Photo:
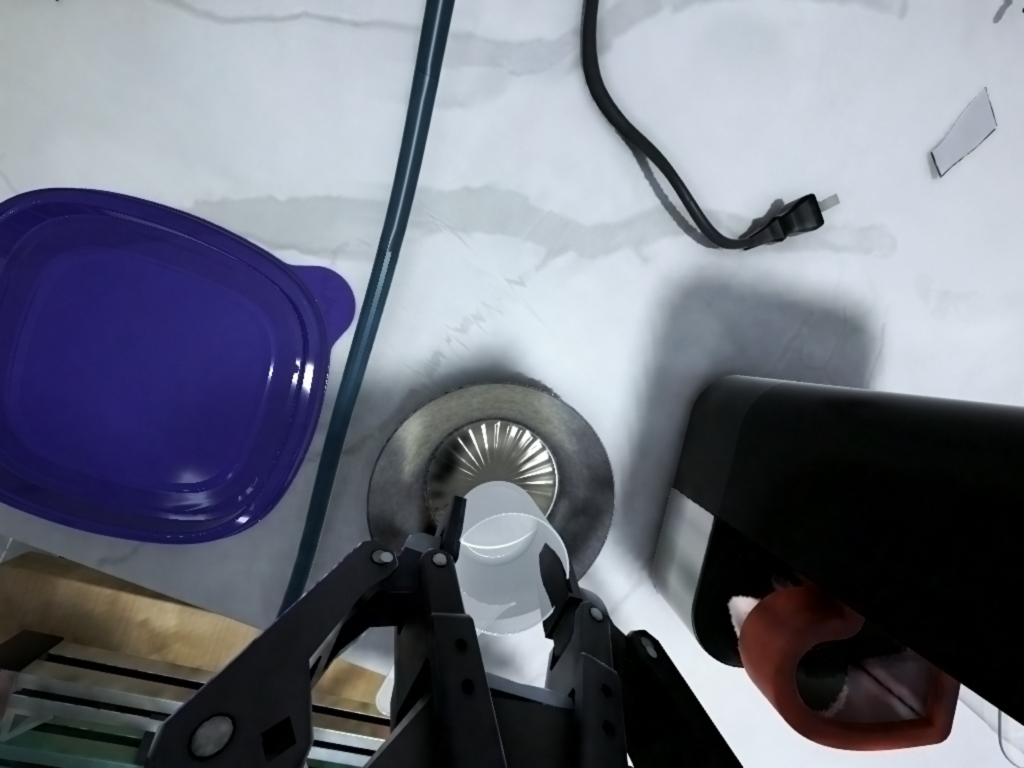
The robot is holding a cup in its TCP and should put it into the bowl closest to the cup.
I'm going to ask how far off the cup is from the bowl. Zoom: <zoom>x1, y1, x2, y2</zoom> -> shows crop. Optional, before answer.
<zoom>270, 308, 730, 768</zoom>
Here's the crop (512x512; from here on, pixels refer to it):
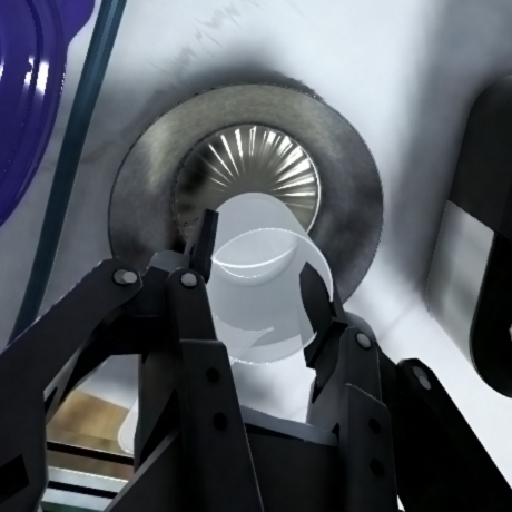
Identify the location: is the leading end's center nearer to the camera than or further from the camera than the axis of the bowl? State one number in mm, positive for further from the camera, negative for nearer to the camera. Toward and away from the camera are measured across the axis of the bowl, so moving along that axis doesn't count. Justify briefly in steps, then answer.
Leading end at (251, 237), bowl at (252, 220)
Gap along the axis ≈ 4.5 mm
Pushed straight in, it lands at (250, 232)
Its miss has a component of 11.9 px further from the camera
Scale that way ≈ 1.97 px/mm
Offset = 11.9 / 1.97 = 6.0 mm
Answer: 6.0
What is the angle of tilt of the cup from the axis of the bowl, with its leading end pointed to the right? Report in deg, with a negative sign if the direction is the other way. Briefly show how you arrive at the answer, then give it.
Leading end at (251, 237)
30 mm back along its center line: (259, 269)
If it were straight, that would be at (257, 276)
The difference has a component of 3.3 px to the right
At about 2.58 px/mm, that's 3.3 / 2.58 = 1.3 mm
Its rear end leans asin(1.3 / 30) = 2° that way, so its leading end points to the left
Answer: -2
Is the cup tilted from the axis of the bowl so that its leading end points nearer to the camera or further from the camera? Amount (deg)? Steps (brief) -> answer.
If it were straight, the cup would be seen about 28° from end-on
It's seen about 24° from end-on
Its rear end leans 28 - 24 = 4° nearer to the camera, so its leading end points further from the camera
Answer: 4° further
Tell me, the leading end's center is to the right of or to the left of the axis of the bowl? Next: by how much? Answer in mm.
1.6 mm left
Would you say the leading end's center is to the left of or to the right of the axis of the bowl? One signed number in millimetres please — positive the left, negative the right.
1.6
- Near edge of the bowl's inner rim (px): (230, 86)
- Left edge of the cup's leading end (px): (205, 247)
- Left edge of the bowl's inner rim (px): (112, 247)
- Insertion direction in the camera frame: [-0.12, -0.11, 0.99]
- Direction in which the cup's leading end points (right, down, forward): [-0.15, -0.03, 0.99]
